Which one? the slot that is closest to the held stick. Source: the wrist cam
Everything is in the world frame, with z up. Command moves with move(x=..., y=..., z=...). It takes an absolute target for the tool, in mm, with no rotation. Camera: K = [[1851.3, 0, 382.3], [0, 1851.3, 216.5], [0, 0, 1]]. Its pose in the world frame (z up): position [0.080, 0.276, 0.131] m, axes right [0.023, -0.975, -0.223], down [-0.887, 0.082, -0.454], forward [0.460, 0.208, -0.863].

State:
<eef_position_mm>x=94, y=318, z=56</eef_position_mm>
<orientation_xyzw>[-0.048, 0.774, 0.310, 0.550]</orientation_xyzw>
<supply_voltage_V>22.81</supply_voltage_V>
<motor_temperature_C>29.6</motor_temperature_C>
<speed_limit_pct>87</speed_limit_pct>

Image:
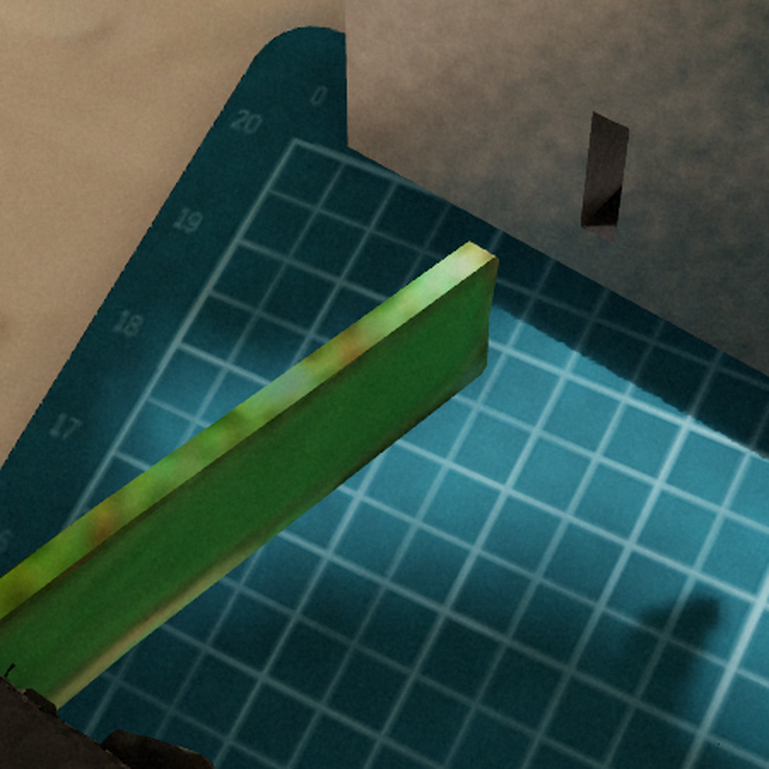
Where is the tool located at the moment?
x=94, y=318, z=56
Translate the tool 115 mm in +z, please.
move(x=94, y=318, z=171)
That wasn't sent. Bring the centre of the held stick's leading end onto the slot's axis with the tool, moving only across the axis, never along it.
move(x=94, y=321, z=52)
